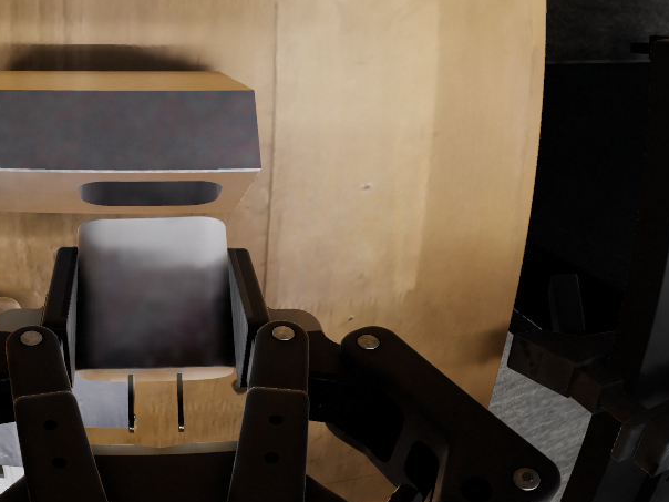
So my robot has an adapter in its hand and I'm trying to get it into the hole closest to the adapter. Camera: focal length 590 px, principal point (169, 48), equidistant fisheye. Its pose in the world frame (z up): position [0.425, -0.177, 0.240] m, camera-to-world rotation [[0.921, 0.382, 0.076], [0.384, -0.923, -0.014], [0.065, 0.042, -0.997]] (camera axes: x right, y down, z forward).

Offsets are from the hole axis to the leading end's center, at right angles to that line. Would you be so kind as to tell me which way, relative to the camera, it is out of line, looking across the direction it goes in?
Toward the camera
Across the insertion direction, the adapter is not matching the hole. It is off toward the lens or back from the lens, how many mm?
Toward the lens, 6.5 mm.
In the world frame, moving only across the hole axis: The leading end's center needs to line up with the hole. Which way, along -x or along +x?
+x
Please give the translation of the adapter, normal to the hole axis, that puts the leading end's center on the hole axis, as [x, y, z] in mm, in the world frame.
[1.1, -3.2, -5.5]
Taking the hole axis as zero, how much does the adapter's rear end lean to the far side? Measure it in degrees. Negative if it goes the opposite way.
-10
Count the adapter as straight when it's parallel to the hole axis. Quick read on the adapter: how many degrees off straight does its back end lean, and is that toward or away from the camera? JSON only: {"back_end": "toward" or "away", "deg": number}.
{"back_end": "toward", "deg": 10}
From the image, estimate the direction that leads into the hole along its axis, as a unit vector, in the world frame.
[-0.32, 0.79, -0.53]
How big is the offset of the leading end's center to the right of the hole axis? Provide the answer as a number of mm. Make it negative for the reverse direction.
0.4
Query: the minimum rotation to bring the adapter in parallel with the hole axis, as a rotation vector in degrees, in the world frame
[9, 4, 0]
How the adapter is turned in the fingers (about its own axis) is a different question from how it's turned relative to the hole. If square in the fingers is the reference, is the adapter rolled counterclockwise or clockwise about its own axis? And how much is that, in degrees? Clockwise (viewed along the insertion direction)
counterclockwise, 4 degrees
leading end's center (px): (151, 234)
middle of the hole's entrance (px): (149, 194)
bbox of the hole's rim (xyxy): [78, 180, 221, 206]
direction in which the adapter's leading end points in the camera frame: [-0.03, -0.77, 0.63]
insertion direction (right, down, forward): [-0.03, -0.87, 0.49]
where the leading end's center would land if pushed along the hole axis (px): (151, 188)
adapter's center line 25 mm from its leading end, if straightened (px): (153, 319)
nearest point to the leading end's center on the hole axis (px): (150, 239)
